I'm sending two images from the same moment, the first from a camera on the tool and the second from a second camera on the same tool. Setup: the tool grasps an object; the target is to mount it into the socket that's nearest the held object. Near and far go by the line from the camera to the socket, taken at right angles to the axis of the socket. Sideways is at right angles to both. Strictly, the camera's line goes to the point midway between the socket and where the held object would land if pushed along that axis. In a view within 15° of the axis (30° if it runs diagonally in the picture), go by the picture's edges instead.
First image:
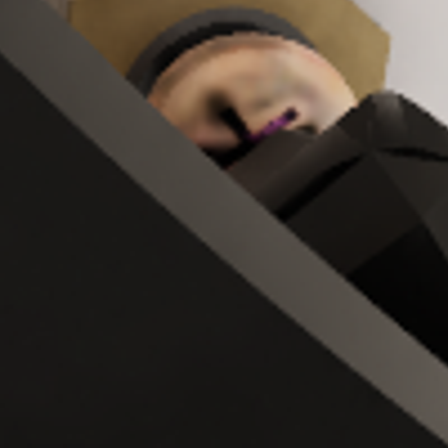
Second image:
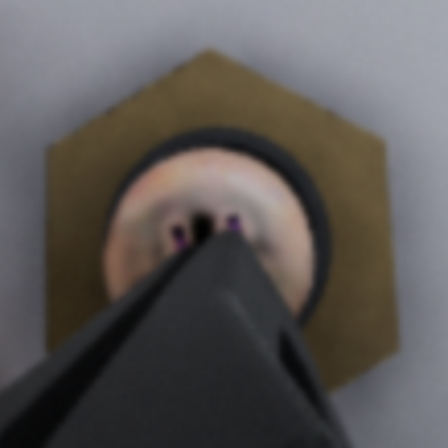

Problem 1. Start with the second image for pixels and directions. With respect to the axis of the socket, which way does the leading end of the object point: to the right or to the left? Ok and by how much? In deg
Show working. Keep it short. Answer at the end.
Leading end at (213, 244)
10 mm back along its center line: (202, 271)
If it were straight, that would be at (210, 248)
The difference has a component of 8.8 px to the left
At about 7.96 px/mm, that's 8.8 / 7.96 = 1.1 mm
Its back end leans asin(1.1 / 10) = 6° that way, so its leading end points to the right
Final answer: 6° right
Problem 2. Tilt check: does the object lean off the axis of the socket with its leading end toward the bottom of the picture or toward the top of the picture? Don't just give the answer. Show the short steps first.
Leading end at (213, 244)
10 mm back along its center line: (202, 271)
If it were straight, that would be at (210, 248)
The difference has a component of 22.8 px toward the bottom of the picture
At about 8.24 px/mm, that's 22.8 / 8.24 = 2.8 mm
Its back end leans asin(2.8 / 10) = 16° that way, so its leading end points toward the top of the picture
Final answer: up
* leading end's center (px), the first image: (244, 130)
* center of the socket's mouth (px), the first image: (228, 125)
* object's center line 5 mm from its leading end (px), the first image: (251, 140)
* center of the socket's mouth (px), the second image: (215, 245)
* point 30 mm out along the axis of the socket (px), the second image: (204, 258)
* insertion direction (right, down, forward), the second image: [0.11, 0.21, 0.97]
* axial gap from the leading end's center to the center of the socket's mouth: 4.0 mm
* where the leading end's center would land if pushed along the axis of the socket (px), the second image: (214, 243)
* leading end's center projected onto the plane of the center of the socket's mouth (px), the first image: (229, 124)
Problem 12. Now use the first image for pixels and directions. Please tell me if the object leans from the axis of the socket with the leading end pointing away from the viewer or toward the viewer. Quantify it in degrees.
16° away
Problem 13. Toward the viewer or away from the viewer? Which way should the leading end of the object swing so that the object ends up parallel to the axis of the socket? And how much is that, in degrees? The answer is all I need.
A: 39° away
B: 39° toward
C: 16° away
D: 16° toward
D
